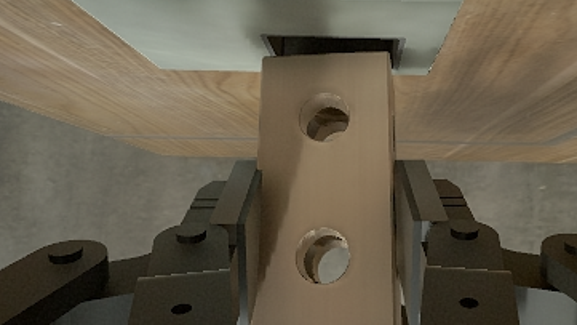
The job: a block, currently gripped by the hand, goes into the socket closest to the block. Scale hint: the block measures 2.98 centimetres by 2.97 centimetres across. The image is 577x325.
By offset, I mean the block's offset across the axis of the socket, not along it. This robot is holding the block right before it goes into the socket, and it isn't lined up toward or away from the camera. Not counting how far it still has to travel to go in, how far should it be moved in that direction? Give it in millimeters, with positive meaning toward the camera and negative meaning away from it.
+2.5 mm
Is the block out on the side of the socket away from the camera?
Yes
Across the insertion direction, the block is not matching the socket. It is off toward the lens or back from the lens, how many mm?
Back from the lens, 2.5 mm.
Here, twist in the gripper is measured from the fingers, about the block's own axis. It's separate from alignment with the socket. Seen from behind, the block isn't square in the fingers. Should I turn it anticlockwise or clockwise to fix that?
clockwise
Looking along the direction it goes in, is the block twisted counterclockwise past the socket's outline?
Yes.
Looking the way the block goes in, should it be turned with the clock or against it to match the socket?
With it
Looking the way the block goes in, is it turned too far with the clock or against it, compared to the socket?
Against it
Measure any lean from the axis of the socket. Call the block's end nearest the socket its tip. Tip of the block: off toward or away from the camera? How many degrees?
Away, 10°
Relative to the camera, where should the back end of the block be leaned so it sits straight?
Away from the camera
